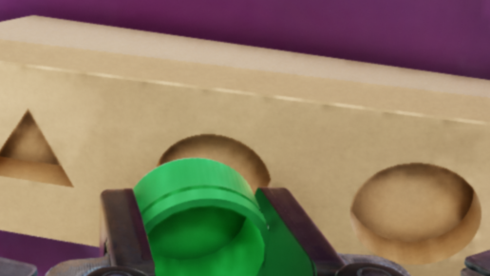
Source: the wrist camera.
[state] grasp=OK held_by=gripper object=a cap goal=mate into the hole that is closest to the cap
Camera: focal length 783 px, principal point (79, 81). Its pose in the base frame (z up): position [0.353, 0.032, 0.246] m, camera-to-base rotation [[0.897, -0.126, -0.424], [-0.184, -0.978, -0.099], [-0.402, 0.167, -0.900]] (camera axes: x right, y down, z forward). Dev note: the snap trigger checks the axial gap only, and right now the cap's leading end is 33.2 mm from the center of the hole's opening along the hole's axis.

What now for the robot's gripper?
Swing the cap's back end 17° left, pivoting on its leading end. Shift the cap 4.7 mm right and 14.5 mm away from the camera. Then push it straight in.
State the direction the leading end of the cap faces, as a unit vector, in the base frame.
[-0.36, 0.38, -0.85]
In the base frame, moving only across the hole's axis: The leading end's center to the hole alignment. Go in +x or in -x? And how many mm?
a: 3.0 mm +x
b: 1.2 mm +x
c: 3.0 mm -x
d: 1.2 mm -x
d
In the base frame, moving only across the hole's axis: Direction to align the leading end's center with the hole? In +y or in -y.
-y
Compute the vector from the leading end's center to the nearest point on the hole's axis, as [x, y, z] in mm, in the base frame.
[-1.2, -14.6, -4.4]
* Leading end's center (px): (187, 208)
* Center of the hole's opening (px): (211, 184)
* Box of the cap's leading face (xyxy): [123, 154, 251, 258]
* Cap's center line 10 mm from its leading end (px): (195, 237)
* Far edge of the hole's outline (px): (203, 231)
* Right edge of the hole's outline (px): (270, 196)
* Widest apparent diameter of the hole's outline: 118 px
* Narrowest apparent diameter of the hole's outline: 97 px
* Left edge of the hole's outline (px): (154, 173)
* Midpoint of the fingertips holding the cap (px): (191, 228)
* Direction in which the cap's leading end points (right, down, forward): [-0.05, -0.47, 0.88]
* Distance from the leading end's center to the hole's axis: 15.3 mm
